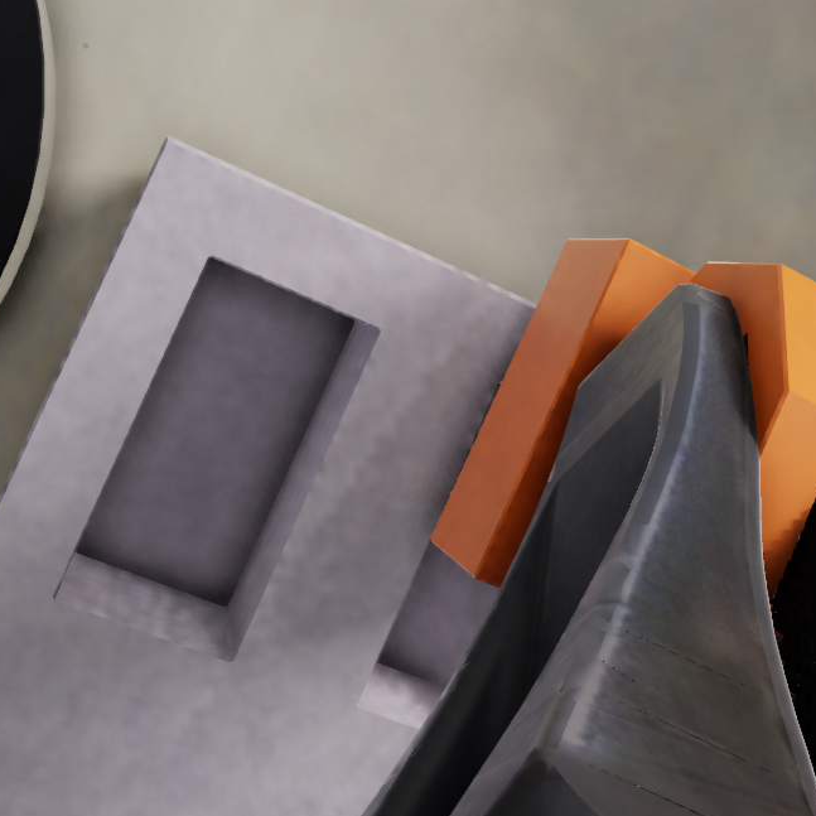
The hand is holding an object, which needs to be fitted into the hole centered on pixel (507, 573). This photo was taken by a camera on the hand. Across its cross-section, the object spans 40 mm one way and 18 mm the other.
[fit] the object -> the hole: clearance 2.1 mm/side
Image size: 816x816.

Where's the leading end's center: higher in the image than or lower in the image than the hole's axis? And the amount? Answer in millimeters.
higher, 20.7 mm

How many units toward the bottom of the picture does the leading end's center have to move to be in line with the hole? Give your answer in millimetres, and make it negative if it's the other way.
20.7

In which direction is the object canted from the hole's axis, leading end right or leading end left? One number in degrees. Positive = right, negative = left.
-4

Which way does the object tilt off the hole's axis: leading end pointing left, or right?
left

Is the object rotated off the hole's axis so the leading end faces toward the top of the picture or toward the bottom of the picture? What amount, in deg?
up, 1°

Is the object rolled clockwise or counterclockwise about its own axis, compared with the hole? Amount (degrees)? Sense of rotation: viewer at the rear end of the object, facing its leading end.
clockwise, 1°
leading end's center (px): [562, 417]
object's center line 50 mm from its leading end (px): [735, 478]
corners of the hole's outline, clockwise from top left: [499, 380], [652, 447], [516, 763], [356, 707]
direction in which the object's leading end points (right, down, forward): [-0.36, -0.06, 0.93]
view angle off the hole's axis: 17°
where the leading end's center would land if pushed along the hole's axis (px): [547, 410]
